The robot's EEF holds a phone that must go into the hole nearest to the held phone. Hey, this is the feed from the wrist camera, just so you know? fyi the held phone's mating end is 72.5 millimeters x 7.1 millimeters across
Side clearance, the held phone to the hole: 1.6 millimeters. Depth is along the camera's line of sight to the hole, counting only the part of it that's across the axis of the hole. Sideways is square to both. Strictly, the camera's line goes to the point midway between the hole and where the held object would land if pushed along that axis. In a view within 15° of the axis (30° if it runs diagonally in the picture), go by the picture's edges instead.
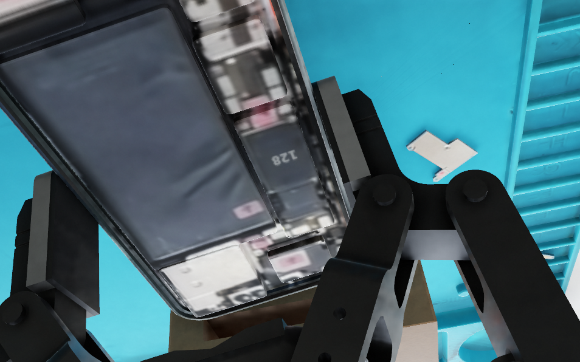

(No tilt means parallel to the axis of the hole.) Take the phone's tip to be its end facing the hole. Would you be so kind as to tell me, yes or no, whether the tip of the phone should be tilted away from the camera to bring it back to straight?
Yes
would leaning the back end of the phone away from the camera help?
no
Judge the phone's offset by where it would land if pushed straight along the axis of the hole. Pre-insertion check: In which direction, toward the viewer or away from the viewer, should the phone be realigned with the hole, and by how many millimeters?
Away from the viewer, 1 mm
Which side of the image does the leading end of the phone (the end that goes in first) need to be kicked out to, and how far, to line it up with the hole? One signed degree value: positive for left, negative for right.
3.3°
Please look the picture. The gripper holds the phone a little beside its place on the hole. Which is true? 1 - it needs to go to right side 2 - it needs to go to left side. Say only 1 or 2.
1
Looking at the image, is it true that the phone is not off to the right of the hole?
Yes
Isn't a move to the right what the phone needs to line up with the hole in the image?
Yes
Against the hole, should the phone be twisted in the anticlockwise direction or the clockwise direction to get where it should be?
clockwise
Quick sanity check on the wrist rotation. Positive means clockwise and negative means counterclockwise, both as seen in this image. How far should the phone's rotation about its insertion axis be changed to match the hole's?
5.2°
